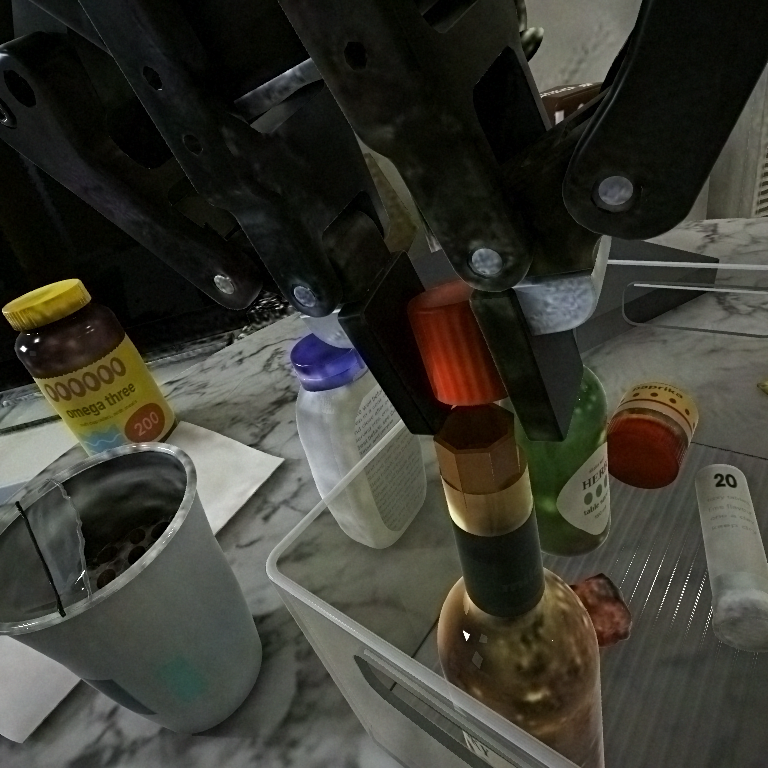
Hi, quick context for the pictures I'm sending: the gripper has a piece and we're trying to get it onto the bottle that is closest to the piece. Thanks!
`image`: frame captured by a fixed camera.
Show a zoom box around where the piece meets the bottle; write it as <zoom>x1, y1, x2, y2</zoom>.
<zoom>360, 250, 630, 520</zoom>
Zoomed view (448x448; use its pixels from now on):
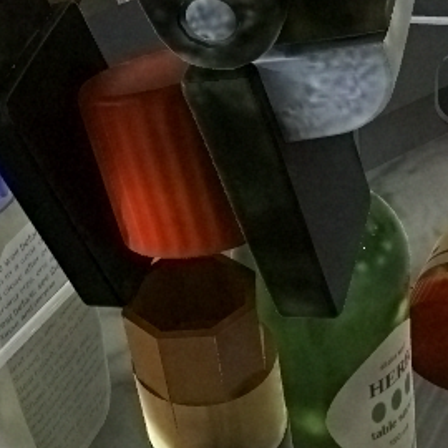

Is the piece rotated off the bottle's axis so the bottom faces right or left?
Right

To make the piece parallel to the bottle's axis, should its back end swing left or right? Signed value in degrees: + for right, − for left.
4

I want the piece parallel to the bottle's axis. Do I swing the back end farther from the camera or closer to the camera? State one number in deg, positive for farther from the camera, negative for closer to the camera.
-13

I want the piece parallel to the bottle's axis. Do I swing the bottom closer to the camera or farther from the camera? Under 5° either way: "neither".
Farther

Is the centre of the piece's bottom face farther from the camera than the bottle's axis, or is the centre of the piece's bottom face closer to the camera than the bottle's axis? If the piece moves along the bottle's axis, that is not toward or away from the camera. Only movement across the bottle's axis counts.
Farther

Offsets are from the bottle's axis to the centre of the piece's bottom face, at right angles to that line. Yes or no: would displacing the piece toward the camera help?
Yes

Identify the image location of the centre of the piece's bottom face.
(207, 219)

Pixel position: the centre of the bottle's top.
(189, 292)

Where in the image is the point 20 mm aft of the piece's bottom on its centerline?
(169, 72)

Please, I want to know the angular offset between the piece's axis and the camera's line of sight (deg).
69°

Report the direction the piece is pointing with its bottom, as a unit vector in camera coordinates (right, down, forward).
[0.29, 0.90, 0.32]

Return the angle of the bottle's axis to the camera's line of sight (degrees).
51°

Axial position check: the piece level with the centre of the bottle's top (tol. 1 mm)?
No

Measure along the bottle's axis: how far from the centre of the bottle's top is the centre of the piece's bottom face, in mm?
9.3 mm

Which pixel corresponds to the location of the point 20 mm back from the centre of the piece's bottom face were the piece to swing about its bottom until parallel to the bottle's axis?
(184, 81)

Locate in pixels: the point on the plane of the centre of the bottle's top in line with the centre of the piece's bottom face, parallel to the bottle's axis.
(216, 275)
